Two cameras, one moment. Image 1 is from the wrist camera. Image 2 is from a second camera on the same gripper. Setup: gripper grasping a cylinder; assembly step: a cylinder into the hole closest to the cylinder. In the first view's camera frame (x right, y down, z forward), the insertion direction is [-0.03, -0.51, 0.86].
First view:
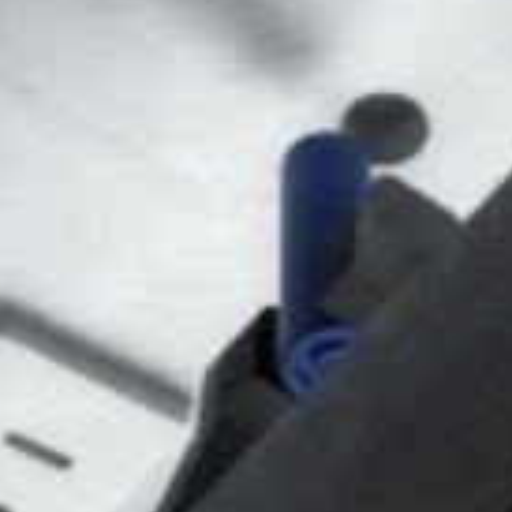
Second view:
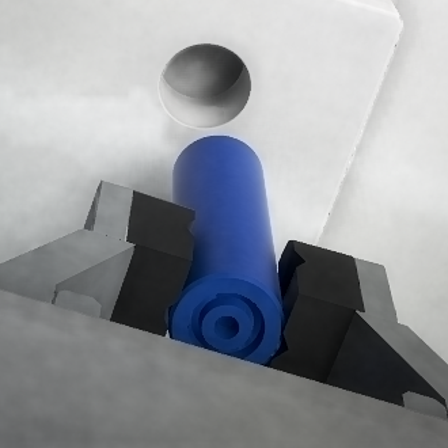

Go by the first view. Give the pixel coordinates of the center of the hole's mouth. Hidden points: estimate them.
[384, 129]

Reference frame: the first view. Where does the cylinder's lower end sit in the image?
[326, 168]

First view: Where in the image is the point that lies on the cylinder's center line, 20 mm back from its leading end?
[329, 238]

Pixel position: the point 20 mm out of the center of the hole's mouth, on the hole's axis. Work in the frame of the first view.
[384, 193]

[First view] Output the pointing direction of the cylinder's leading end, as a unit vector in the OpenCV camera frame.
[-0.09, -0.49, 0.86]

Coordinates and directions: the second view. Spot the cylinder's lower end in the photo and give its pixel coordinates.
[217, 176]

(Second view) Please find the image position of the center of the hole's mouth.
[205, 86]

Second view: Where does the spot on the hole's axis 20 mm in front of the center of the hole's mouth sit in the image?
[210, 134]

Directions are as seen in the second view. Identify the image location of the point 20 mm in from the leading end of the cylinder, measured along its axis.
[220, 229]

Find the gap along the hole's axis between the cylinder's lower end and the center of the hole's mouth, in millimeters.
15.2

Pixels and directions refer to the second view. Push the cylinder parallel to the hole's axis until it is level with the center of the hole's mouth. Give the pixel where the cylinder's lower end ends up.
[213, 138]

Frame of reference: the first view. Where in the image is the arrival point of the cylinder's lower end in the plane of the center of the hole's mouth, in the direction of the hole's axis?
[329, 121]

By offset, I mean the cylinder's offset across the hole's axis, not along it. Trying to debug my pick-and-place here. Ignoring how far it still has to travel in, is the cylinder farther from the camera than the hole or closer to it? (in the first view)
Closer

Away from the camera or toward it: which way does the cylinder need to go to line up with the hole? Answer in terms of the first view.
away

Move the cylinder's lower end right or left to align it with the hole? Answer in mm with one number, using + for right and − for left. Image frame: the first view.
10.5

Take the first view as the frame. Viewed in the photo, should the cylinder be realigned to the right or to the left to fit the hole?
Right

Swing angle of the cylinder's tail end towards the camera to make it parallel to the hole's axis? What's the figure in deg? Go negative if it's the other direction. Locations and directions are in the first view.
-1

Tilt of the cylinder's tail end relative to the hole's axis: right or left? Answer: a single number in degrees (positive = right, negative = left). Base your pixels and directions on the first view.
4

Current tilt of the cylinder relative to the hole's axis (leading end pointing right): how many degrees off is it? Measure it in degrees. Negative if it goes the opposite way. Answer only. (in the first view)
-4
